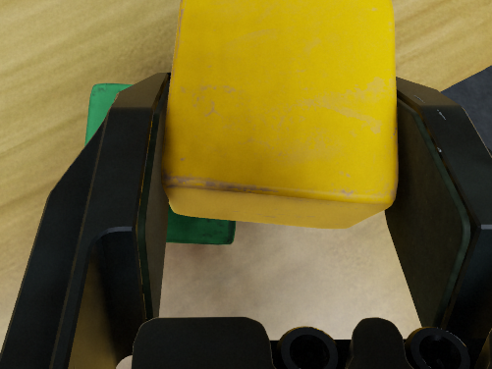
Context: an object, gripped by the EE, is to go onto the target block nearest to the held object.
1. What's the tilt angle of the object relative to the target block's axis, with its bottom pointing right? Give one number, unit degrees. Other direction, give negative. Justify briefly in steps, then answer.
Bottom at (263, 137)
30 mm back along its center line: (277, 98)
If it were straight, that would be at (286, 113)
The difference has a component of 7.9 px left
At about 5.19 px/mm, that's 7.9 / 5.19 = 1.5 mm
Its upper end leans asin(1.5 / 30) = 3° that way, so its bottom points right
Answer: 3
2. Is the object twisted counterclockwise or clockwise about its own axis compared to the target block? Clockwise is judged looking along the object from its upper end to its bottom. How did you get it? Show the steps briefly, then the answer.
Across its bottom, its midline runs from (180, 130) to (348, 145)
Matched to the target block, that would run from (179, 133) to (348, 141)
So it's rolled about 2° clockwise
Answer: clockwise
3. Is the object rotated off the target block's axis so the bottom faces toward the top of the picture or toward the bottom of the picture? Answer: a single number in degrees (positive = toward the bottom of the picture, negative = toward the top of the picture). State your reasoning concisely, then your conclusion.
Bottom at (263, 137)
30 mm back along its center line: (277, 98)
If it were straight, that would be at (286, 113)
The difference has a component of 14.9 px toward the top of the picture
At about 5.13 px/mm, that's 14.9 / 5.13 = 2.9 mm
Its upper end leans asin(2.9 / 30) = 6° that way, so its bottom points toward the bottom of the picture
Answer: 6
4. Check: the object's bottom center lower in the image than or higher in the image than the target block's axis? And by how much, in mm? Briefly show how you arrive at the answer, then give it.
Bottom at (263, 137), target block at (160, 161)
Gap along the axis ≈ 14.1 mm
Pushed straight on, it lands at (256, 146)
Its miss has a component of 15.7 px toward the top of the picture
Scale that way ≈ 3.86 px/mm
Offset = 15.7 / 3.86 = 4.1 mm
Answer: higher, 4.1 mm
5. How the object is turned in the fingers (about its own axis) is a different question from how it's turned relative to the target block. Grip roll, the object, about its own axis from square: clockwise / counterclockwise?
clockwise
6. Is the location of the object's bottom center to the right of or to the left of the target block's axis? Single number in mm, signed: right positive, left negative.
24.7
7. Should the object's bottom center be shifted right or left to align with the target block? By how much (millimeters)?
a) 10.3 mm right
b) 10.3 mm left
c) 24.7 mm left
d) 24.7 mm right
c
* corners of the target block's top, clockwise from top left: (90, 80), (241, 89), (235, 246), (72, 238)
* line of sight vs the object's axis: 15°
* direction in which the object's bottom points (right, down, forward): [-0.01, 0.36, 0.93]
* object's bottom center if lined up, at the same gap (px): (159, 153)
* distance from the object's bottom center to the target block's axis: 25.0 mm
